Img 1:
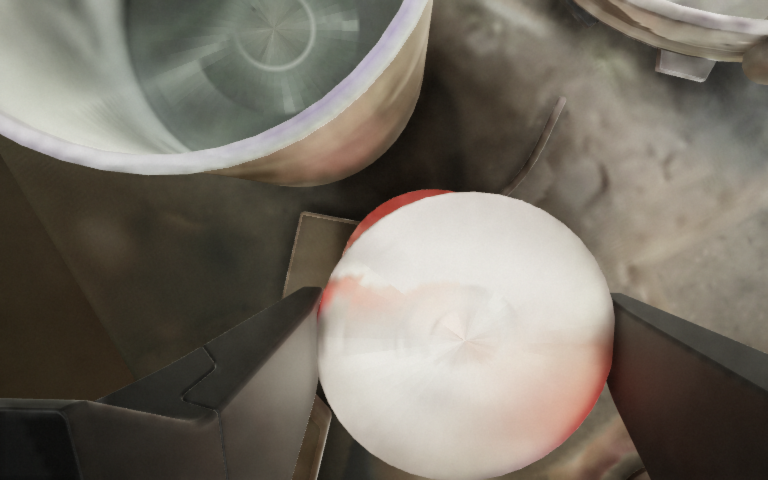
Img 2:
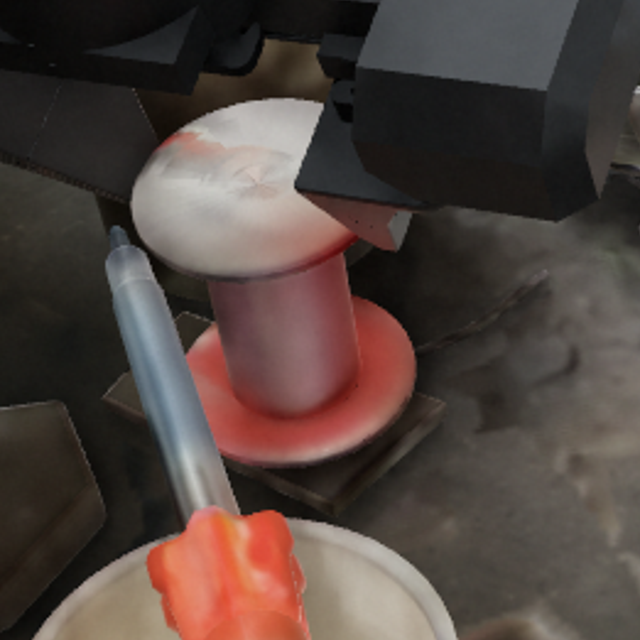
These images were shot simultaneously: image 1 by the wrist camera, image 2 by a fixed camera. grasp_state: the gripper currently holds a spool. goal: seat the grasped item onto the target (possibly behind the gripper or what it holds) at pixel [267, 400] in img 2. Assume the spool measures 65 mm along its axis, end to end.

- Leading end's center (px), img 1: (429, 279)
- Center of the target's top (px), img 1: (406, 287)
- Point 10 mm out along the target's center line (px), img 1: (406, 293)
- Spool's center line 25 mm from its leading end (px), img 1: (438, 296)
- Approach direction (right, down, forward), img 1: [0.02, -0.07, 1.00]
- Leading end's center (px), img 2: (296, 380)
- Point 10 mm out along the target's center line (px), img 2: (260, 372)
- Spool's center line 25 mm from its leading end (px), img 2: (281, 309)
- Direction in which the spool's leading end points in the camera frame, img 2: [0.24, 0.66, 0.71]
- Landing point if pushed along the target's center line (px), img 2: (299, 395)
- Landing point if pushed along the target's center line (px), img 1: (428, 277)
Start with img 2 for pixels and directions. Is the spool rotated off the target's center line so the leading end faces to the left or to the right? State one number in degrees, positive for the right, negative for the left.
-0.2
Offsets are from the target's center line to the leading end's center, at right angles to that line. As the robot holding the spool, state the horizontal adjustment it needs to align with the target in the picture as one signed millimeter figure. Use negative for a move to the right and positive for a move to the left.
+7.9 mm
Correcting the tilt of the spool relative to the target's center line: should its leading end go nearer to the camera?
Yes
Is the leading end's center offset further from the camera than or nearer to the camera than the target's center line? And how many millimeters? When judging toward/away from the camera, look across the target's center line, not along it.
0.8 mm nearer
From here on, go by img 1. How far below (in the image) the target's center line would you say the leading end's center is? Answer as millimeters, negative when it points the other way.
-3.5
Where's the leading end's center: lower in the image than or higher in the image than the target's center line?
Higher
